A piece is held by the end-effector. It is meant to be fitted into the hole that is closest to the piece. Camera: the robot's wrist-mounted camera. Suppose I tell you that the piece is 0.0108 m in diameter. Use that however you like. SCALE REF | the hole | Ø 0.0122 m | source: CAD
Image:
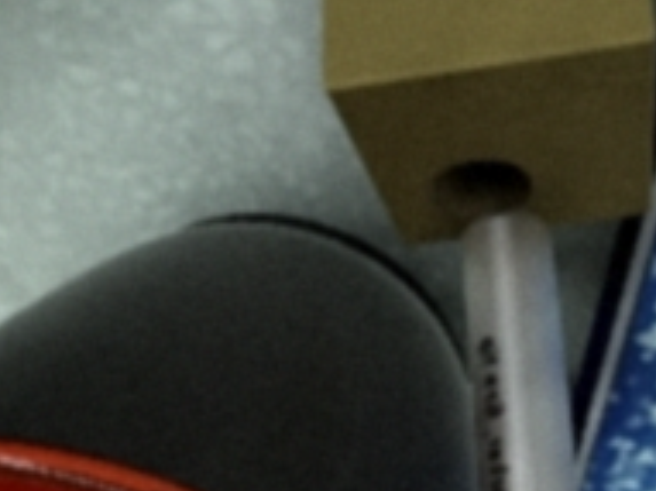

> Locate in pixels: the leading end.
[505, 230]
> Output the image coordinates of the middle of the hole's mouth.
[481, 190]
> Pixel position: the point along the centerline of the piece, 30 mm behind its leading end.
[526, 469]
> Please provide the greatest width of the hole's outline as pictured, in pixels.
104 px
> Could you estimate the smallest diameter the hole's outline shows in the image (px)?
57 px
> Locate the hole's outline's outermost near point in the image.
[478, 160]
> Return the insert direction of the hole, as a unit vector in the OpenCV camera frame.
[-0.08, -0.92, 0.39]
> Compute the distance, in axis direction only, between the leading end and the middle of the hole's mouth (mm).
2.5 mm
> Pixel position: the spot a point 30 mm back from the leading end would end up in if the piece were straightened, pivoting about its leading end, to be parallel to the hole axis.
[526, 469]
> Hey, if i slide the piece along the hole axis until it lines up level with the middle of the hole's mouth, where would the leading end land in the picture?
[504, 212]
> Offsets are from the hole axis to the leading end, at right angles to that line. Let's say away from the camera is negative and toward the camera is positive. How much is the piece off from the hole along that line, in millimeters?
-5.4 mm
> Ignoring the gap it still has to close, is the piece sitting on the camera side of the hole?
No
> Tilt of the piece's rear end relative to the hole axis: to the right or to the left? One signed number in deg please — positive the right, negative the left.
0
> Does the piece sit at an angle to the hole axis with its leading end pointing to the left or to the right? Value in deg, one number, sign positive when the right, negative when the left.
0
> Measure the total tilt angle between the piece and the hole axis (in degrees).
0°
